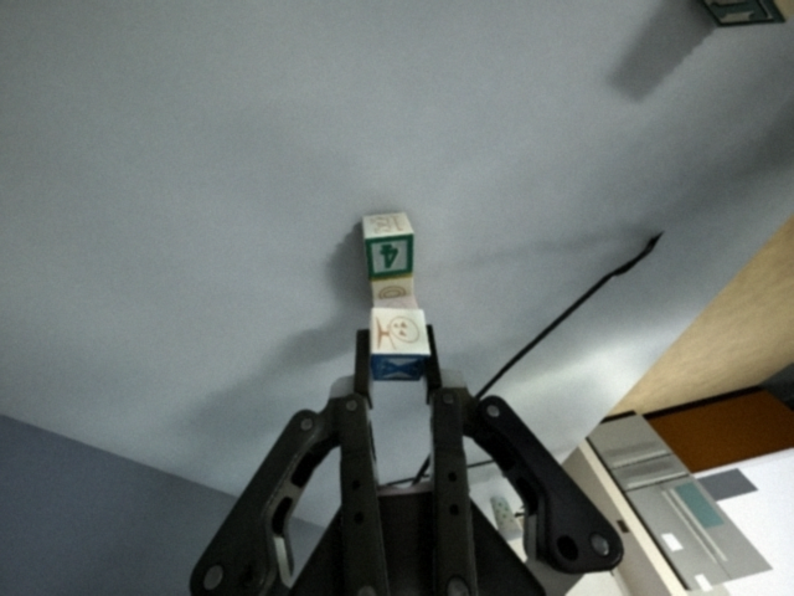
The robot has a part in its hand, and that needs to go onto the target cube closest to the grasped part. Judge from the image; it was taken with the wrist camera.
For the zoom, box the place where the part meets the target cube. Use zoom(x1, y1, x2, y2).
zoom(330, 250, 470, 390)
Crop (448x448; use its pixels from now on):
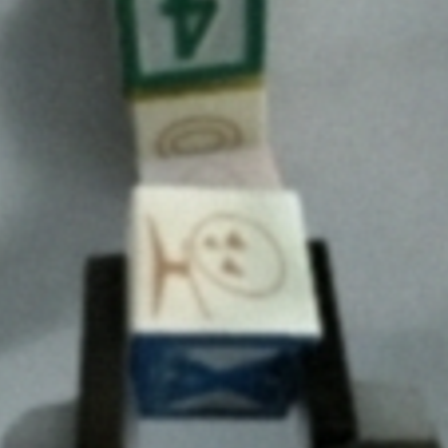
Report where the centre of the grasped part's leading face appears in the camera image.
(206, 235)
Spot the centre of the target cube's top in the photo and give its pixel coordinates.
(200, 123)
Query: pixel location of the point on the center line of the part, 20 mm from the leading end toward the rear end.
(212, 327)
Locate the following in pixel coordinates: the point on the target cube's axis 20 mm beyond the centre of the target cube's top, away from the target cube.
(216, 186)
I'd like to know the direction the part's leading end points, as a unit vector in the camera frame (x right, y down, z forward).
[-0.06, -0.73, 0.68]
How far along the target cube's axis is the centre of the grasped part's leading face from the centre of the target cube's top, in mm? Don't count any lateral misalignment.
32.6 mm
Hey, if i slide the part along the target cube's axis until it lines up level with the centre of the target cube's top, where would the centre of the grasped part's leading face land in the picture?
(181, 126)
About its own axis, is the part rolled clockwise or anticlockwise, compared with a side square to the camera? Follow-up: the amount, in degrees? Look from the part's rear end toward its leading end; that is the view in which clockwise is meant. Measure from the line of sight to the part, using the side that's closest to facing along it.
9° clockwise
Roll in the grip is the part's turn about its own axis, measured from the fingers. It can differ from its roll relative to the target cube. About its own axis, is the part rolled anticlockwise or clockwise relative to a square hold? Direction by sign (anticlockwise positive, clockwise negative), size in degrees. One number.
-9
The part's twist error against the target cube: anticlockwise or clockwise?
The twist error is clockwise.
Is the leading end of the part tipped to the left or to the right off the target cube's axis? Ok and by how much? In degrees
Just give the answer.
7° right
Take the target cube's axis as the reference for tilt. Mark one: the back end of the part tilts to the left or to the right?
left
